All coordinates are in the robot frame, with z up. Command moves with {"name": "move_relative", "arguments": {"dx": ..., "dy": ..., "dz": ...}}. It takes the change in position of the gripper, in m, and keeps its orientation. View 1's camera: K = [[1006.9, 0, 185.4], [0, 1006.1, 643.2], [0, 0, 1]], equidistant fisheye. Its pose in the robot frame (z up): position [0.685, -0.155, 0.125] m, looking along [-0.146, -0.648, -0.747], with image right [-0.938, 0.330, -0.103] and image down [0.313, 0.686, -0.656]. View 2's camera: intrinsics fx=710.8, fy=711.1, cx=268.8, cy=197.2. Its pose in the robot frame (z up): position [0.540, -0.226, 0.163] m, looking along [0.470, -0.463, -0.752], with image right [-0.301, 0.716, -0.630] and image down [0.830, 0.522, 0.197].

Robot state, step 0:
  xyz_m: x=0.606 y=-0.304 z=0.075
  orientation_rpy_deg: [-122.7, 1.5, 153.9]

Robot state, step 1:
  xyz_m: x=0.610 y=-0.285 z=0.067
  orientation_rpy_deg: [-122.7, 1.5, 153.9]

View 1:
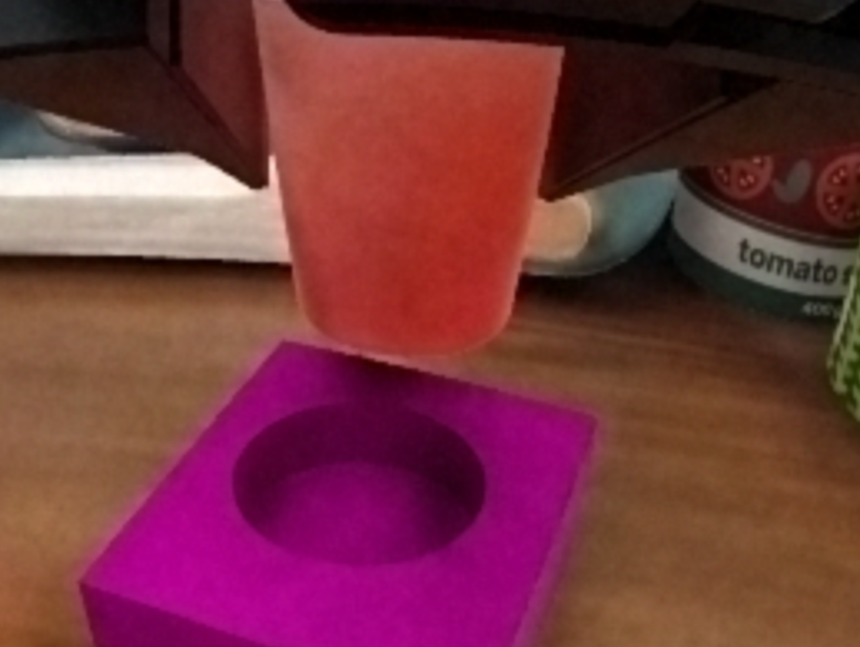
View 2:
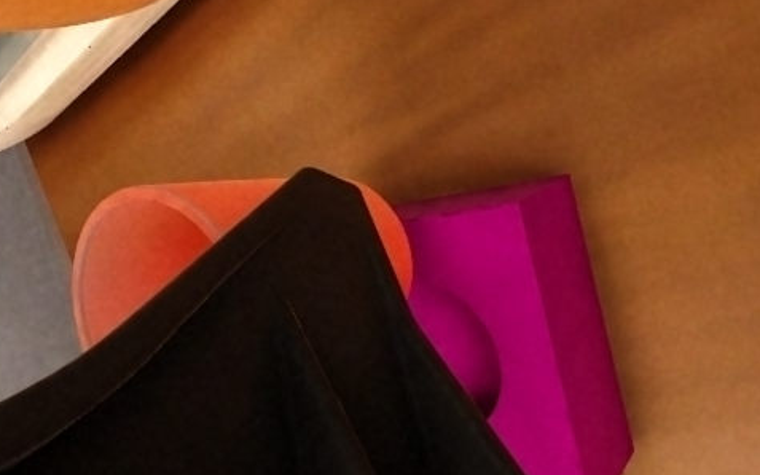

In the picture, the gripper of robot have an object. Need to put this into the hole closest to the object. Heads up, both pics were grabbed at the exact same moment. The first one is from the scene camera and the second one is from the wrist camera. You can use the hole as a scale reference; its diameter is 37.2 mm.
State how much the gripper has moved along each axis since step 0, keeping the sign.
x=0.004 y=0.019 z=-0.008

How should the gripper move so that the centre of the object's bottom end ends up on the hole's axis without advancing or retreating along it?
{"name": "move_relative", "arguments": {"dx": 0.018, "dy": 0.020, "dz": 0.000}}
